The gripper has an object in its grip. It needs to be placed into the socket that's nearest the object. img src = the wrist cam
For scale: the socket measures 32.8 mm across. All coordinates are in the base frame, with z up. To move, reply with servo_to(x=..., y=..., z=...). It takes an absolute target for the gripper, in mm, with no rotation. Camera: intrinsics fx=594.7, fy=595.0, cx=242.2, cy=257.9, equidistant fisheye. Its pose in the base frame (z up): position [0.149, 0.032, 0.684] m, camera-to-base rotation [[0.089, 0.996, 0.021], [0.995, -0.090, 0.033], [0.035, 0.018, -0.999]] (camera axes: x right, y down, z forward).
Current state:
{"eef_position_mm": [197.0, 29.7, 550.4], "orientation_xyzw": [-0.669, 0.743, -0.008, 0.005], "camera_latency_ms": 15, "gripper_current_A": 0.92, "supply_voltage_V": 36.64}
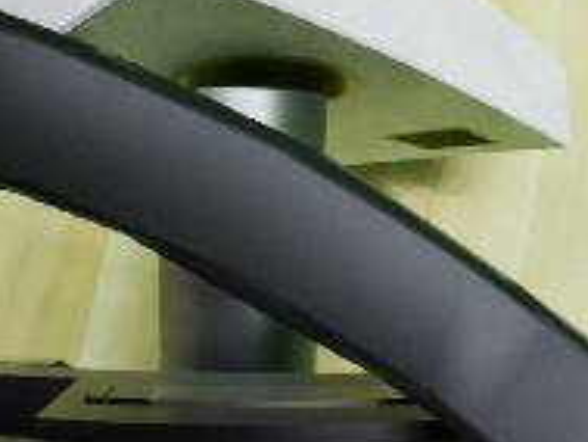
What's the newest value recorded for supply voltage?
36.64 V
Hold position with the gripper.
servo_to(x=197.0, y=29.7, z=550.4)
